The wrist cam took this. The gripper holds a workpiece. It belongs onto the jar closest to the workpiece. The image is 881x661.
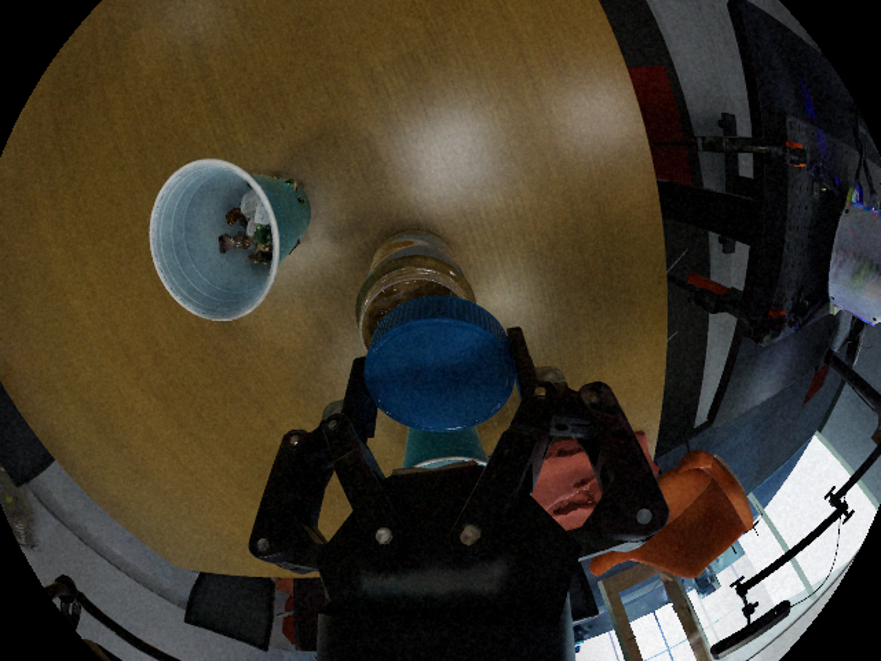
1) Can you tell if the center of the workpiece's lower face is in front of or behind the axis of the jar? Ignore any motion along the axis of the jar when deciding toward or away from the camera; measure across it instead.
Behind
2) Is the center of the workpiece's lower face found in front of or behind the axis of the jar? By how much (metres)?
Behind, 0.007 m
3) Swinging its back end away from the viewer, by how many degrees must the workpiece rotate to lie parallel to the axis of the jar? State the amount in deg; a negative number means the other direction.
-4.7
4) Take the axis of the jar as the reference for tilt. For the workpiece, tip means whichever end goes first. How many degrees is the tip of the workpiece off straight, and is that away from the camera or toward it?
4.7°, toward the camera
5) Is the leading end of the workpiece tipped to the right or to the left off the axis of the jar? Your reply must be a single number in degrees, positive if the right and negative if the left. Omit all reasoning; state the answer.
6.4
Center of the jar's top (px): [417, 332]
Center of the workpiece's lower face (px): [439, 358]
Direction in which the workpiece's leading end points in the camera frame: [0.02, -0.54, 0.84]
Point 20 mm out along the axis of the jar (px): [417, 351]
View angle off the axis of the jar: 28.0°
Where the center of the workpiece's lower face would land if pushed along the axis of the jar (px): [437, 341]
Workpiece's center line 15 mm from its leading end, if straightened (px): [442, 375]
